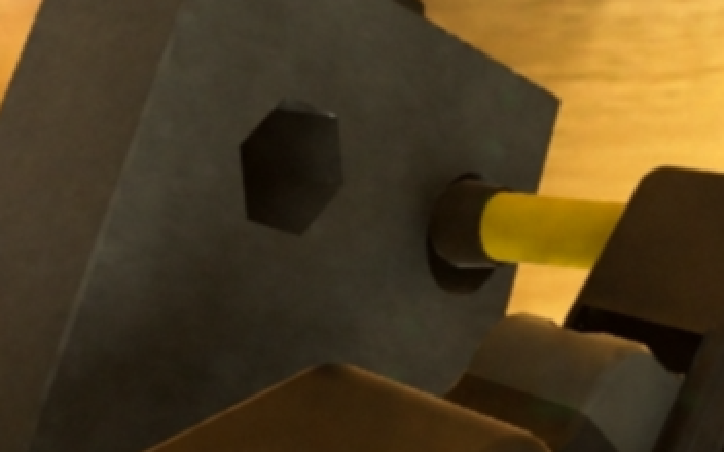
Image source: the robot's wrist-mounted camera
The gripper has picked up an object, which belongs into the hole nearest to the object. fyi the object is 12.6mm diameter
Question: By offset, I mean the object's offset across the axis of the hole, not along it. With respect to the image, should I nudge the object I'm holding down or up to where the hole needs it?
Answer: down
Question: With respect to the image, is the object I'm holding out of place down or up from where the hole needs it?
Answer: up
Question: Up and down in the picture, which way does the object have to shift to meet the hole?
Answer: Down
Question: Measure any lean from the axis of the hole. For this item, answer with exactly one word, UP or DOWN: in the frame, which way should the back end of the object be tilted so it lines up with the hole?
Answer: DOWN
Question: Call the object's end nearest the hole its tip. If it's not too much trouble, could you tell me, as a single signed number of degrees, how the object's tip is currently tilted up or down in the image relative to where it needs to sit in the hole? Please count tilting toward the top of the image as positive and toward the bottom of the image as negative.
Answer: -5°
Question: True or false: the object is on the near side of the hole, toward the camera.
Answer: True
